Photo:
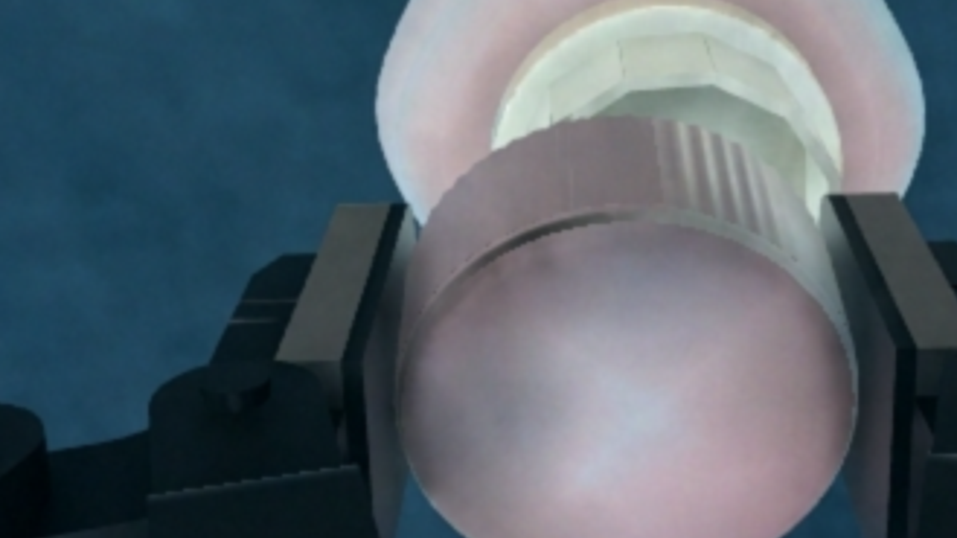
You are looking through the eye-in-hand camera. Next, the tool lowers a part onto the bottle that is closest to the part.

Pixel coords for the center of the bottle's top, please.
[678, 230]

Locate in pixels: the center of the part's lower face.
[618, 305]

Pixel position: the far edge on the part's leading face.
[650, 472]

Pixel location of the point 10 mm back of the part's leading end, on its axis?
[622, 366]

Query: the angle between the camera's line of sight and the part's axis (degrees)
33°

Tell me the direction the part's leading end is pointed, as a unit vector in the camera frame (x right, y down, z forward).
[-0.02, -0.48, 0.88]

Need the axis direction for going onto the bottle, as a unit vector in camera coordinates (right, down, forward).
[-0.04, -0.36, 0.93]

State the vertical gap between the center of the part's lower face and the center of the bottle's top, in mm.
15.2 mm

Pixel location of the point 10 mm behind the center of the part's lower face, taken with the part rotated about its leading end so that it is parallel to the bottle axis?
[624, 353]

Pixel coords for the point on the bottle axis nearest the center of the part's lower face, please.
[692, 292]

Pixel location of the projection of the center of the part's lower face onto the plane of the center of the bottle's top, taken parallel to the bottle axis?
[610, 241]

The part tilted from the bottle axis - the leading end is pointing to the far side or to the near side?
near side

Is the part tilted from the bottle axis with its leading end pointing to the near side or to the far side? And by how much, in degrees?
near side, 7°

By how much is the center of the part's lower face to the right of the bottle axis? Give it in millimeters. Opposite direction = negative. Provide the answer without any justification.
-7.1

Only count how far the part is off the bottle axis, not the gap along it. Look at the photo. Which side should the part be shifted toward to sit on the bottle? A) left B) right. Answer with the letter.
B
